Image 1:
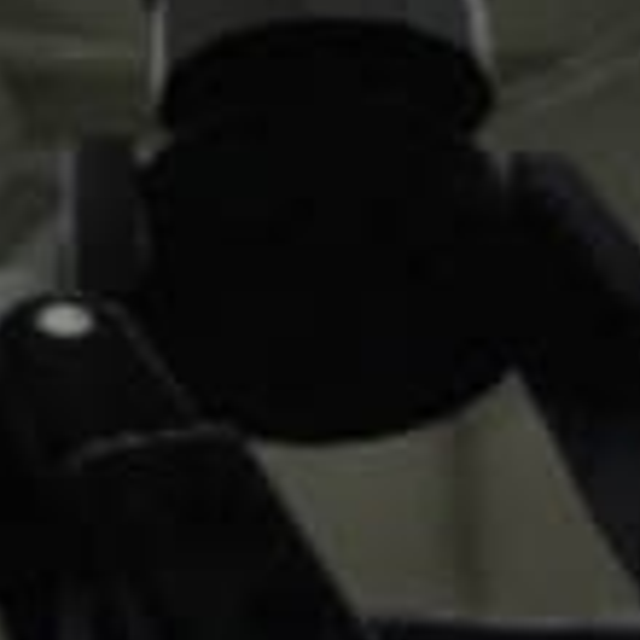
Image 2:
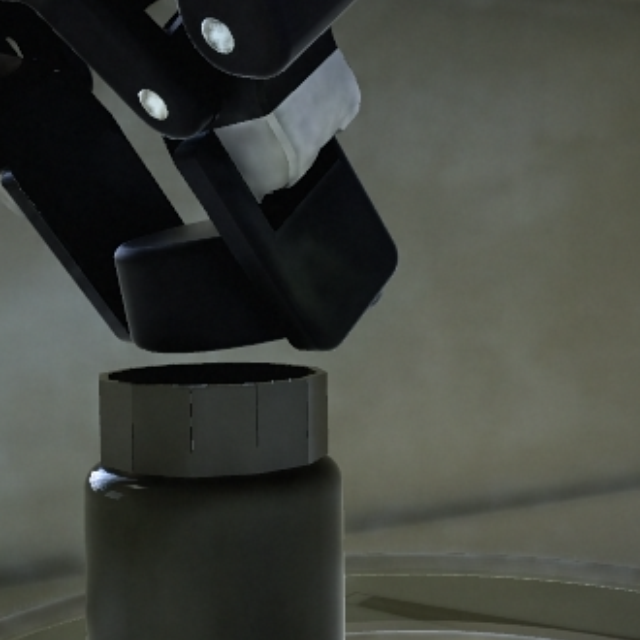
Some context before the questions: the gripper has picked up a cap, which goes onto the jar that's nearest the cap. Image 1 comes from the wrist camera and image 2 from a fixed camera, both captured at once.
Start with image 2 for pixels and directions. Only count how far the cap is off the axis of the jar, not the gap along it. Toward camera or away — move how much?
6 mm toward the camera.
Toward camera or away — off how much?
6 mm away from the camera.
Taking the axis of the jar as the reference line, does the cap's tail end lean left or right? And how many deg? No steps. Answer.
10° left
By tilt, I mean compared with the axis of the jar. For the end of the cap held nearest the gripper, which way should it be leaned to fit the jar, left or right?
right
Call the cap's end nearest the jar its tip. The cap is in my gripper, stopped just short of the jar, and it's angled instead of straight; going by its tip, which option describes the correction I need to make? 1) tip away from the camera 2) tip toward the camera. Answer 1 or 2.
2
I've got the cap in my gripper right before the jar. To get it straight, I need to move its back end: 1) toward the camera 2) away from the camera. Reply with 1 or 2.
2
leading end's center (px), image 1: (309, 213)
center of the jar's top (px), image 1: (322, 107)
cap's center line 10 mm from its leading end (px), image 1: (319, 289)
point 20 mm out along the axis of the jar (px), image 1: (332, 279)
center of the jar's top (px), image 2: (211, 372)
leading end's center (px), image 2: (259, 321)
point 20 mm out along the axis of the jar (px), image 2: (209, 249)
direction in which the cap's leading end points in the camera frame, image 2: [0.18, 0.97, 0.17]
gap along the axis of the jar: 8 mm
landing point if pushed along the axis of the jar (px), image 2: (260, 367)
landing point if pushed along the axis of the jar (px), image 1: (306, 150)
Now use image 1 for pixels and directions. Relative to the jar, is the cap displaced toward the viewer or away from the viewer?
Away from the viewer
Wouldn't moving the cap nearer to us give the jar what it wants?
Yes
